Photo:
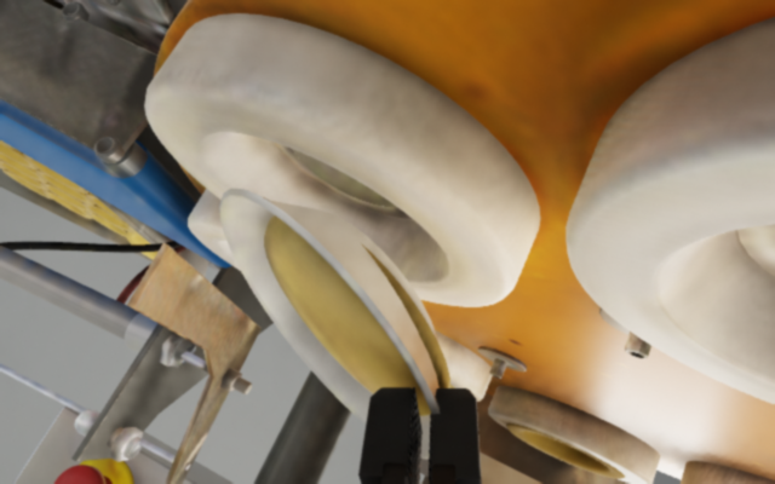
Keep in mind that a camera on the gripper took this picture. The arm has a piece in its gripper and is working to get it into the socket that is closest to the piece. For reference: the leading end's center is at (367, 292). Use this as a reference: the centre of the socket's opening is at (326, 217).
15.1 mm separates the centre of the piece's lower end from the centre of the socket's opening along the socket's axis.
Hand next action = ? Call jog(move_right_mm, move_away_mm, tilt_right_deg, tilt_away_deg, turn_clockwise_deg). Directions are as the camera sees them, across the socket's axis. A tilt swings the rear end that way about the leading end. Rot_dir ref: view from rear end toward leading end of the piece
jog(-18.1, 11.5, 22, 8, 0)
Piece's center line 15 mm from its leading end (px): (319, 331)
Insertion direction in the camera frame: [0.44, -0.85, 0.30]
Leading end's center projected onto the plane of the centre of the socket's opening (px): (395, 238)
